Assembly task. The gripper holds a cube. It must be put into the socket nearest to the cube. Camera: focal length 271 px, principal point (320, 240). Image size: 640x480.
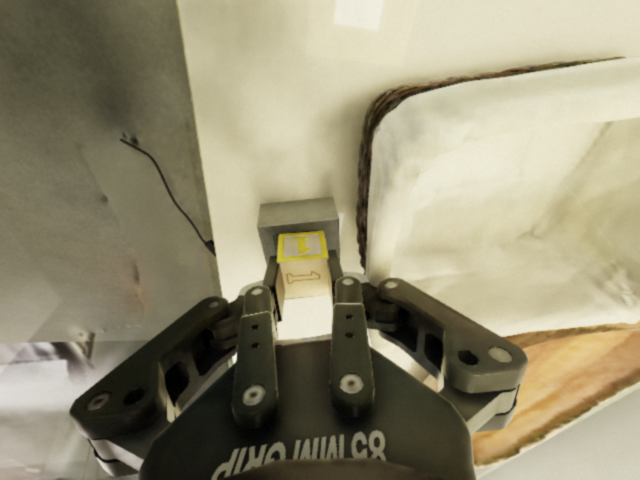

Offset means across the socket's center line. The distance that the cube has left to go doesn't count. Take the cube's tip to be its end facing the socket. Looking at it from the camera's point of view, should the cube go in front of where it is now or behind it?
behind
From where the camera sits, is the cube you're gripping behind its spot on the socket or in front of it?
In front
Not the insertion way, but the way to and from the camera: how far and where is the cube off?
1.8 mm too close to the camera
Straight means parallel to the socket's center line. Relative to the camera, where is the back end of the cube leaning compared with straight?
Toward the camera
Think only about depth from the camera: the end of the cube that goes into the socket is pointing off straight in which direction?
Away from the camera
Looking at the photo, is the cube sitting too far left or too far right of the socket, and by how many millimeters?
Too far right, 3.5 mm
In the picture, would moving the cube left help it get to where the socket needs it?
Yes
